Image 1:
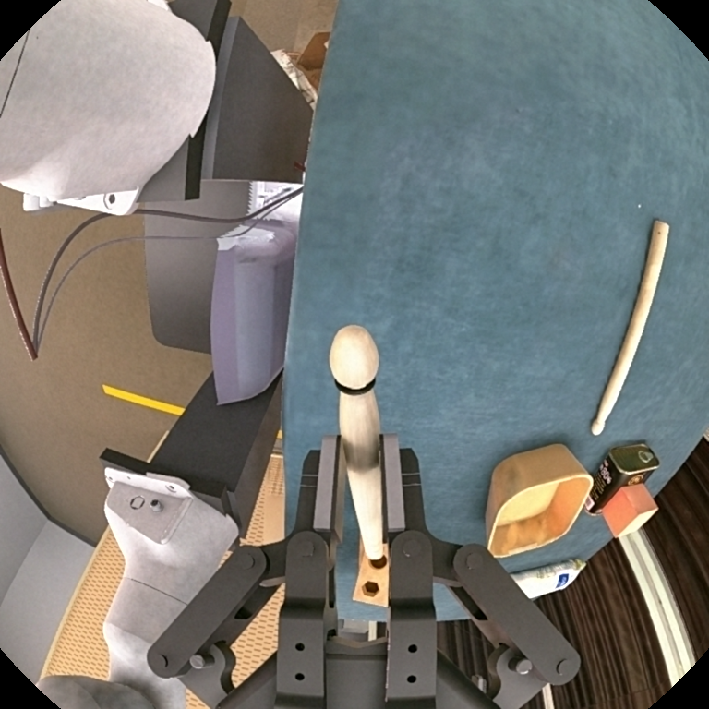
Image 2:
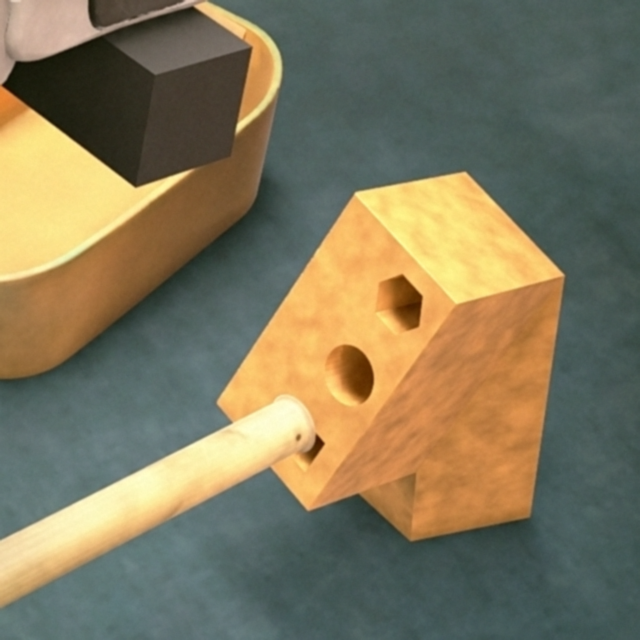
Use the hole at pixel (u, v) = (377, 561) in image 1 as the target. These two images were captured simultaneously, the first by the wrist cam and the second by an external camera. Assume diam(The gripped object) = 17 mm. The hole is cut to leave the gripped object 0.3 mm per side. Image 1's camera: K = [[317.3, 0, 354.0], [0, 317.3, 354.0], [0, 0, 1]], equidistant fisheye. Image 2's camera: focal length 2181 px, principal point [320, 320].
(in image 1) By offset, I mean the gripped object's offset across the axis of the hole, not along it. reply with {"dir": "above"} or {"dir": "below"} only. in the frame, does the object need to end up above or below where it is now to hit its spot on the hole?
{"dir": "below"}
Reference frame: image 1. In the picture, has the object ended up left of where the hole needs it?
Yes
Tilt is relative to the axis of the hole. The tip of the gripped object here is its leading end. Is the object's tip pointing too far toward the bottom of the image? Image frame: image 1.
Yes
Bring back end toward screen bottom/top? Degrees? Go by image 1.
Toward screen bottom, 13°
